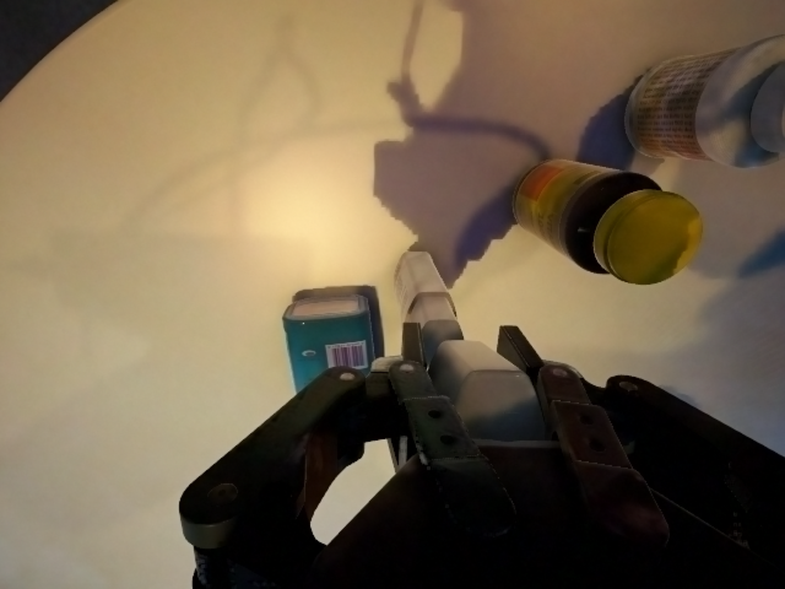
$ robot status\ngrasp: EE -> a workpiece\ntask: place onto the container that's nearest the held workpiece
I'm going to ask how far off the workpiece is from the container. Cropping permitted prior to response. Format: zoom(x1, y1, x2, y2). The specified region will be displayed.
zoom(290, 170, 590, 470)
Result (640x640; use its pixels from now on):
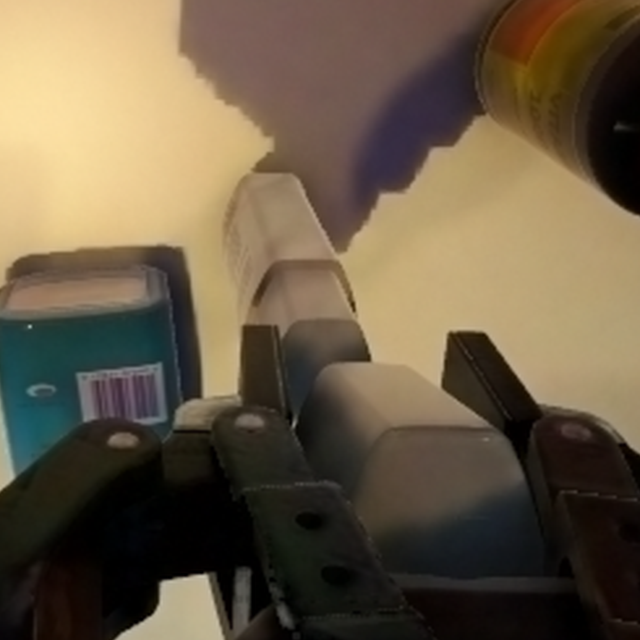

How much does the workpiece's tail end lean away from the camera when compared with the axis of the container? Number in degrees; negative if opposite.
-19

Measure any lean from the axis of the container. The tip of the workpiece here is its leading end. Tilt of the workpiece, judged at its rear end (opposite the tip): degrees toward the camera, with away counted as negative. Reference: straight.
19°

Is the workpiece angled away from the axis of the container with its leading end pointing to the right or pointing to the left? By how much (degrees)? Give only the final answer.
5° left

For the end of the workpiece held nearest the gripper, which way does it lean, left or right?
right

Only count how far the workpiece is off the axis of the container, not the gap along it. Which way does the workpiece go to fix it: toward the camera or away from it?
Away from the camera, 5 mm.
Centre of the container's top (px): [318, 398]
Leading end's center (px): [363, 488]
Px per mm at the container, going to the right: 4.5
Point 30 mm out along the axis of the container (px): [346, 485]
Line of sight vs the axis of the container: 34°
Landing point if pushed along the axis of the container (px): [325, 377]
